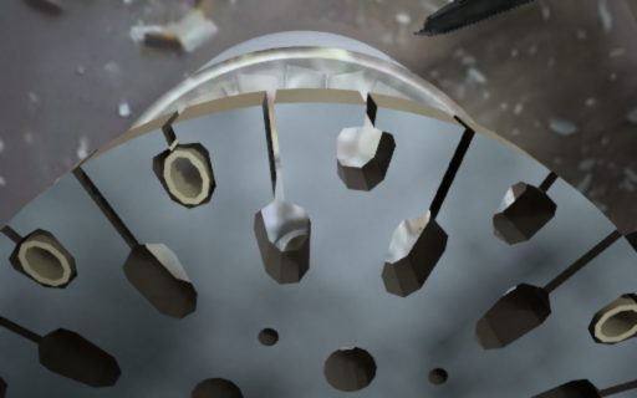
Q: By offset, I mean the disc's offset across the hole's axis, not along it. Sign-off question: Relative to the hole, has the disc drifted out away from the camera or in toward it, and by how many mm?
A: In toward the camera, 5.1 mm
